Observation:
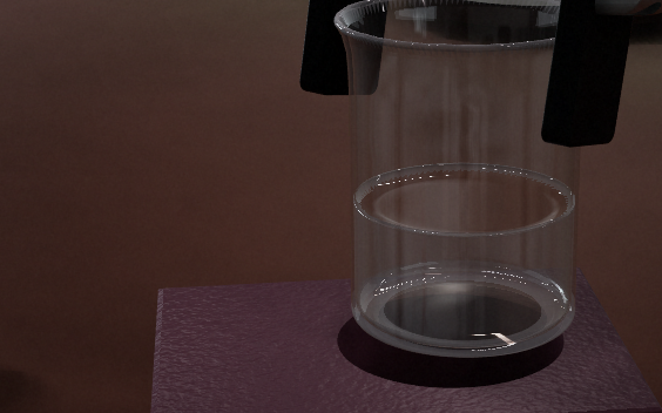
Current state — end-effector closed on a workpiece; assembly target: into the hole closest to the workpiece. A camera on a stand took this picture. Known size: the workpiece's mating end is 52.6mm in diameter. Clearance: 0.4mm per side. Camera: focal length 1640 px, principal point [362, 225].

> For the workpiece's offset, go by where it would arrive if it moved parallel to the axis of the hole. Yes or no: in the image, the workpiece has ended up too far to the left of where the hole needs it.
No
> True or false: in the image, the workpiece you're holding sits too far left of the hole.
False
